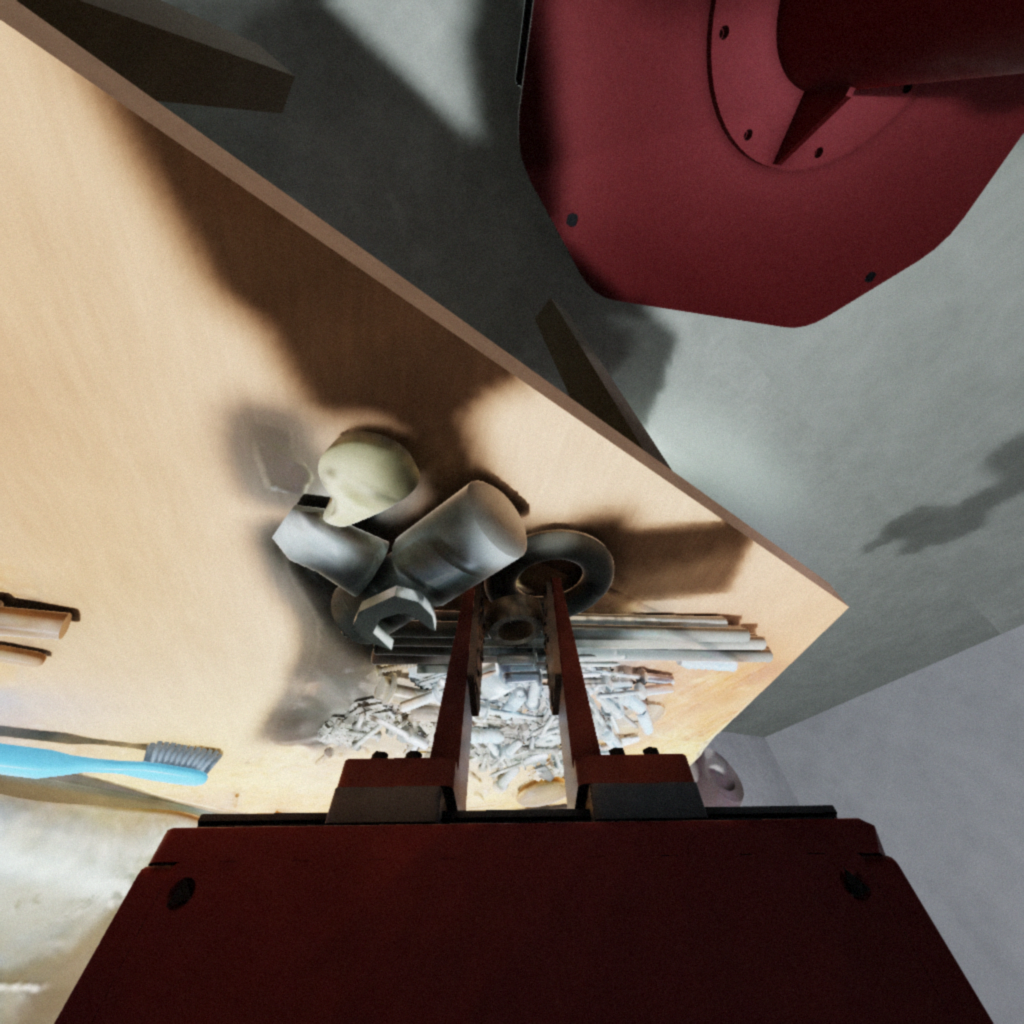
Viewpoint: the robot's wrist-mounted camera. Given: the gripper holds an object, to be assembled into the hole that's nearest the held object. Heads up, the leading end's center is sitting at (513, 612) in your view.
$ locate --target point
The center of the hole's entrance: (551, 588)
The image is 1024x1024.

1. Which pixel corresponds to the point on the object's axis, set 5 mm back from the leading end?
(514, 623)

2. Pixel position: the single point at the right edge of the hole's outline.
(593, 581)

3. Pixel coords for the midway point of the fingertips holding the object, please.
(513, 602)

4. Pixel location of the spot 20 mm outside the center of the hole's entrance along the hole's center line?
(561, 633)

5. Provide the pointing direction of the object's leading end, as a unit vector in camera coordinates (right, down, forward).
[-0.11, -0.67, 0.73]

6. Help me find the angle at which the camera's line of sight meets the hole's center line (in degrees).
53 degrees

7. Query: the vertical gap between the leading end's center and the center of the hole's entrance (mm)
3.4 mm

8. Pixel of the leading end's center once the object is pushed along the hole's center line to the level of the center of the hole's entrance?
(512, 605)

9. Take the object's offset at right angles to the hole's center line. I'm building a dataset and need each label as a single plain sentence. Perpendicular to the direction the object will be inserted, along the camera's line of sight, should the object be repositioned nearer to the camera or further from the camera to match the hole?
It should be repositioned nearer to the camera.

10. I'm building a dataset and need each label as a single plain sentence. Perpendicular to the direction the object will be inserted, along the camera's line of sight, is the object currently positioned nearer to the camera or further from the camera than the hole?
It is positioned further from the camera.

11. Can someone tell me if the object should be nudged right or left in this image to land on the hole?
It should be nudged right.

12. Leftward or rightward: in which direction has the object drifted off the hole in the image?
Leftward
